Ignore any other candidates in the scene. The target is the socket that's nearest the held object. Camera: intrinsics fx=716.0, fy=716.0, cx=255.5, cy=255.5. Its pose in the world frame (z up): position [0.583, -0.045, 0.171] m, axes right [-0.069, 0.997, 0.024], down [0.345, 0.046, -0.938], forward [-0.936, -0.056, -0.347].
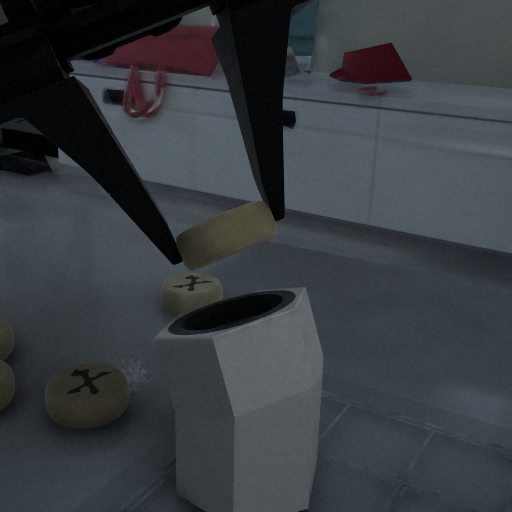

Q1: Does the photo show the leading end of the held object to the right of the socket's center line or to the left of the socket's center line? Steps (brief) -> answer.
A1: Leading end at (234, 253), socket at (231, 311)
Gap along the axis ≈ 19.8 mm
Pushed straight in, it lands at (248, 305)
Its miss has a component of 17.3 px to the right
Scale that way ≈ 2.76 px/mm
Offset = 17.3 / 2.76 = 6.3 mm
Answer: Right

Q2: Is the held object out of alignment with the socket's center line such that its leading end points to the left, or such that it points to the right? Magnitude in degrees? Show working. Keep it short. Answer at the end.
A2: Leading end at (234, 253)
10 mm back along its center line: (223, 227)
If it were straight, that would be at (226, 226)
The difference has a component of 3.9 px to the left
At about 2.79 px/mm, that's 3.9 / 2.79 = 1.4 mm
Its back end leans asin(1.4 / 10) = 8° that way, so its leading end points to the right
Answer: Right, 8°

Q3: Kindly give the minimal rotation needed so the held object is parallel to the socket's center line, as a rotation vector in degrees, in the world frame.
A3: [-10, 8, 1]

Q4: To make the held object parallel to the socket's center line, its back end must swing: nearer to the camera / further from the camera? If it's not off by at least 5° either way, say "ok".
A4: Nearer

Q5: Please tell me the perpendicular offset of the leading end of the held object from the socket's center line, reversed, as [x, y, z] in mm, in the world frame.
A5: [4.0, -5.5, -1.0]

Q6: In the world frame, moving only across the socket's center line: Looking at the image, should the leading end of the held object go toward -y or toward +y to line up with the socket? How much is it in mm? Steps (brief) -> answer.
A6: Move to the right ≈ -6.2 mm, along [-0.19, 0.95, 0.26]
Move further from the camera ≈ -2.8 mm, along [-0.97, -0.14, -0.22]
y: -6.2 × 0.95 + -2.8 × -0.14 = -5.5 mm
Answer: -y, 5.5 mm

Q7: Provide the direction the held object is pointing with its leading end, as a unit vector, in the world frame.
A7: [0.30, 0.44, -0.85]

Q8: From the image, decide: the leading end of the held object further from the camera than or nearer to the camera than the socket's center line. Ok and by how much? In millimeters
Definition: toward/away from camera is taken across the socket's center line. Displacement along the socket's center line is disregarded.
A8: Further, 2.8 mm

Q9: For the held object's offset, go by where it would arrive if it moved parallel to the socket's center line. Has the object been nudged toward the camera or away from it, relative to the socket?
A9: Away from it
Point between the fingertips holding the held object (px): (225, 241)
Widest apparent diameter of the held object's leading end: 97 px
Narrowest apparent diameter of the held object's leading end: 3 px
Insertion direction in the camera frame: [0.25, 0.96, 0.15]
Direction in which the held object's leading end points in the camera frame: [0.40, 0.92, -0.02]
